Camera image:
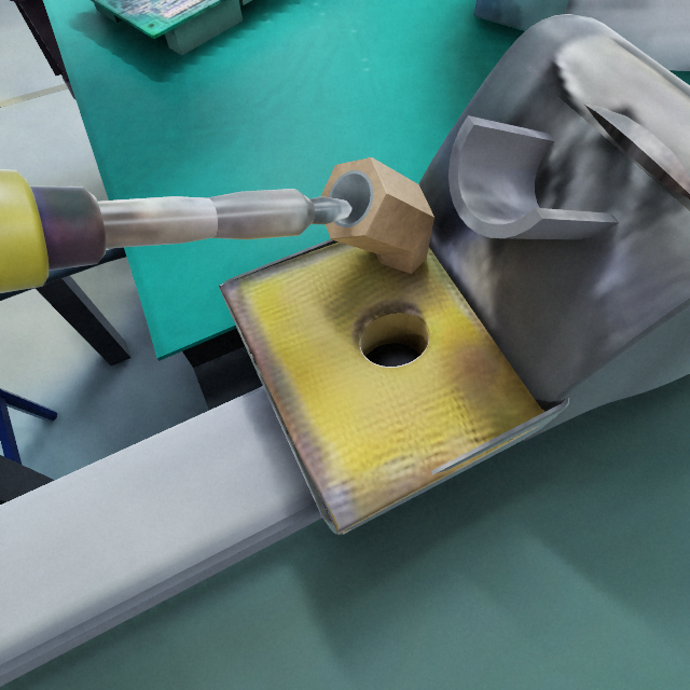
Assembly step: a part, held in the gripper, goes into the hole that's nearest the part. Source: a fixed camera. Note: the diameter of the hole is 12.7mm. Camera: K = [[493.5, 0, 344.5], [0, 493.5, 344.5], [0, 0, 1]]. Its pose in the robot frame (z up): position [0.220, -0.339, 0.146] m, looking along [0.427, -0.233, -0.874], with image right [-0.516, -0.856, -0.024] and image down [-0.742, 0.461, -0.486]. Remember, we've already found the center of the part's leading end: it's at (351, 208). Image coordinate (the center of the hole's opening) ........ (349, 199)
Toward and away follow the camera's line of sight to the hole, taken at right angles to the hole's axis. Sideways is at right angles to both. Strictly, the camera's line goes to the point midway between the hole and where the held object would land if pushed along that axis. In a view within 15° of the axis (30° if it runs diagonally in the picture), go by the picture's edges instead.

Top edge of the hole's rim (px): (359, 174)
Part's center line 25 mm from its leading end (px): (261, 214)
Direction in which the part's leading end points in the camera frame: [0.81, -0.21, 0.55]
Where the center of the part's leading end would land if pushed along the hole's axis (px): (354, 209)
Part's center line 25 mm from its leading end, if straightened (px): (279, 179)
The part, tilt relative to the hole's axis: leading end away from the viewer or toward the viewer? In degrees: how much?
10° toward
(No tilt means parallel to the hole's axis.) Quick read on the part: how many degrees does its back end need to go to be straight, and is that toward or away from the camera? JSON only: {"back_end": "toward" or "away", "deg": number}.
{"back_end": "toward", "deg": 10}
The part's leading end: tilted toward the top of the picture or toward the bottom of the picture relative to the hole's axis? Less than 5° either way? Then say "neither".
Up
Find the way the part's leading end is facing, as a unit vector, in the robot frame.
[-0.03, -0.91, -0.40]
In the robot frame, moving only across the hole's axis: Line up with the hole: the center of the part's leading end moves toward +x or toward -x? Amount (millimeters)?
3.2 mm +x
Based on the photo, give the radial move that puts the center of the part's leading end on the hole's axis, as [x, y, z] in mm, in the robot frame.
[3.2, -0.7, 0.7]
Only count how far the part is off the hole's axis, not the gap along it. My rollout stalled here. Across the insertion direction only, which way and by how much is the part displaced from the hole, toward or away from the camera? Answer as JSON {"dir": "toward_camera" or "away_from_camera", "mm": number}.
{"dir": "toward_camera", "mm": 2.6}
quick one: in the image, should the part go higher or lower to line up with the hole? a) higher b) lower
a
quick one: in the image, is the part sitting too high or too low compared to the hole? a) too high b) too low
b
